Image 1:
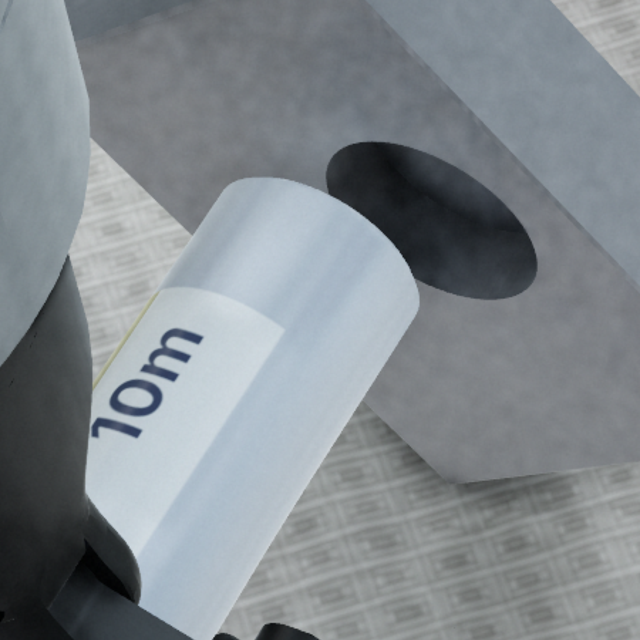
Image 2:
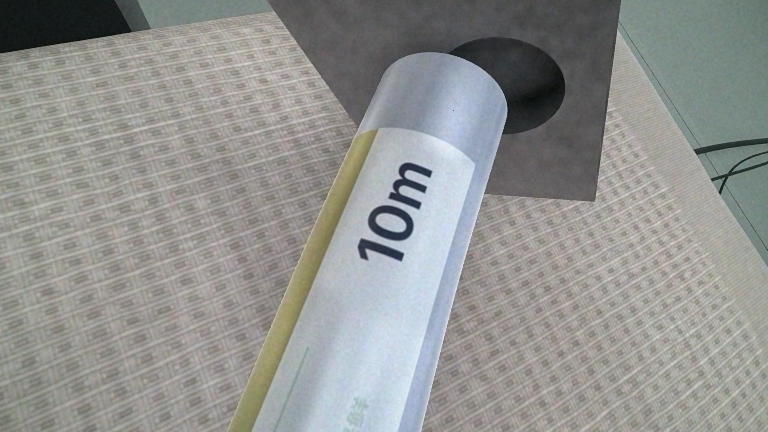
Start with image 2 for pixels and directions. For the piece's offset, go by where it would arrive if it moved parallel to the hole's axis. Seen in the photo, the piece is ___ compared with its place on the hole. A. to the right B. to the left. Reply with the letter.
B

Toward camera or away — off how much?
3.2 mm toward the camera.

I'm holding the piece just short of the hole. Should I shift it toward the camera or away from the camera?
I should shift it away from the camera.
